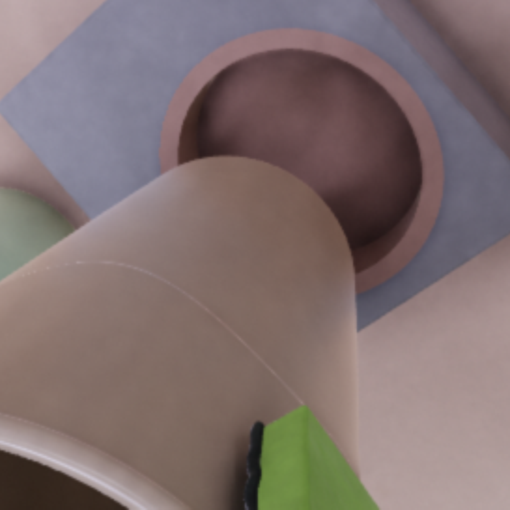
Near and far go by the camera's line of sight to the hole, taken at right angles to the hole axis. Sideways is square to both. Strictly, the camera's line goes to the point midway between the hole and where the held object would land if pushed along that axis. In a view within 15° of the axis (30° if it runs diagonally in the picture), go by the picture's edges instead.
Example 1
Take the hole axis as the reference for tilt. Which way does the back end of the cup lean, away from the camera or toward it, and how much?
Toward the camera, 7 degrees.
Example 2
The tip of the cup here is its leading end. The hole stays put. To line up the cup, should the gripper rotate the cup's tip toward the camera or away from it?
Rotate the tip 7° toward the camera.
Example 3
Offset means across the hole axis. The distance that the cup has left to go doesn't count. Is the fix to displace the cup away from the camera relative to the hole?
No
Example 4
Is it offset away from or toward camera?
Away
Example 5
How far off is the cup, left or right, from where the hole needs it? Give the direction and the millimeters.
1.0 mm left
